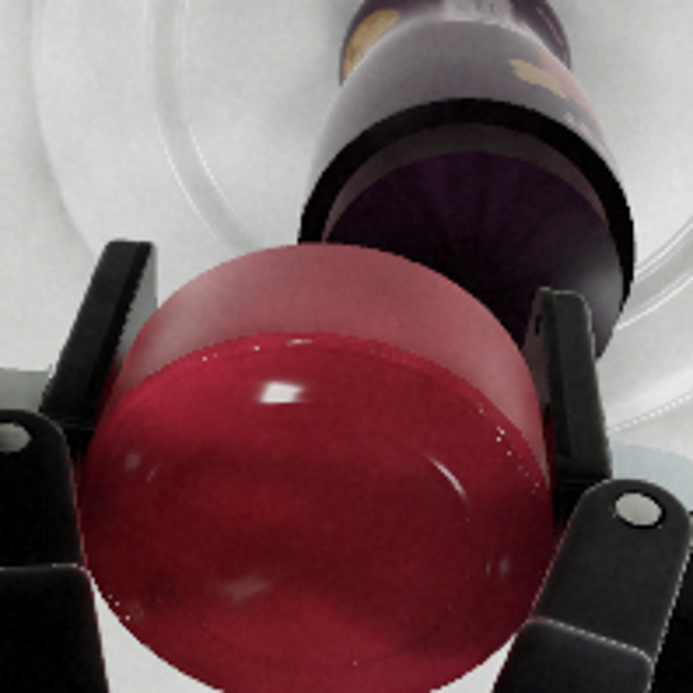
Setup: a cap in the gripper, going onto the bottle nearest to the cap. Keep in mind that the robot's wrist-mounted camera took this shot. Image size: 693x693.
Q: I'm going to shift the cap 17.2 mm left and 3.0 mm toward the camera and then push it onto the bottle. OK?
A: No. That move goes the wrong way. Shift the cap 17.2 mm right and 3.0 mm toward the camera. Then guide it straight on.
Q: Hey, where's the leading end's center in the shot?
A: (325, 435)
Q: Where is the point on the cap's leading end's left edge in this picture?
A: (116, 423)
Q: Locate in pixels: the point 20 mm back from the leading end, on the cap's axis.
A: (312, 539)
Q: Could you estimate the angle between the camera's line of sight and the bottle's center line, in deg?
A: 27°
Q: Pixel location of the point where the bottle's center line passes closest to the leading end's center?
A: (475, 419)
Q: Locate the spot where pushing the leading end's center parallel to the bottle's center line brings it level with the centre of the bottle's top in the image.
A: (342, 310)
